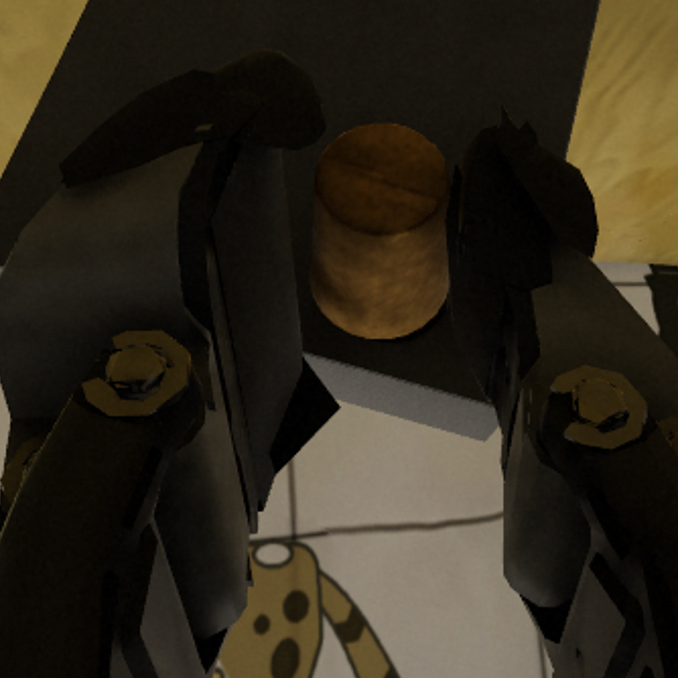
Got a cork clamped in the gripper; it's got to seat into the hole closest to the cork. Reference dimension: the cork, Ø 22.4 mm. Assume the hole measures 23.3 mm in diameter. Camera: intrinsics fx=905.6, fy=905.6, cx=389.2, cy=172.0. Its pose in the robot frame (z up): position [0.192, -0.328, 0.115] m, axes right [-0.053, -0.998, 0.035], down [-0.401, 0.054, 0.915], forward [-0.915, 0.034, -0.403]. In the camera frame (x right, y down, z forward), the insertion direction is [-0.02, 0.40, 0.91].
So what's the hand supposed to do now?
Tilt the cork's tail end 7.5° to the near side, pivoting on its leading end. Shift the cork 2 mm right and 6 mm to the far side. Then push it straight in.
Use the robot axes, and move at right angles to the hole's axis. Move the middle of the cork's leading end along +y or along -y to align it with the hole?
-y
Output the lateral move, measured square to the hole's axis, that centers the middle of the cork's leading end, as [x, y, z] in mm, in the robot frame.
[-0.2, -2.4, -5.7]
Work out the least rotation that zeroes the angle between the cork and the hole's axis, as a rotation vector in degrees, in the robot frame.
[-1, -7, 0]
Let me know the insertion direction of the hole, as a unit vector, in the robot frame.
[-1.00, 0.07, 0.00]
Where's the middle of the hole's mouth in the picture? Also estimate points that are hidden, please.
(390, 280)
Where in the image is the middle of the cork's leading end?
(379, 274)
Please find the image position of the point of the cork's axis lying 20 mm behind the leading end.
(381, 214)
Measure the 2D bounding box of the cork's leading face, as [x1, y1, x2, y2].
[309, 212, 449, 340]
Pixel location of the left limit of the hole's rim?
(327, 276)
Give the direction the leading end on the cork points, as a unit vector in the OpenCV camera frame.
[-0.02, 0.52, 0.85]
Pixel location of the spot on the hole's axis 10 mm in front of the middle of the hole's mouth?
(391, 263)
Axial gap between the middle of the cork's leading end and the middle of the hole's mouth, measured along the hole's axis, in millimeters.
22 mm
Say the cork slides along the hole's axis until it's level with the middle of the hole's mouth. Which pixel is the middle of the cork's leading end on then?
(378, 310)
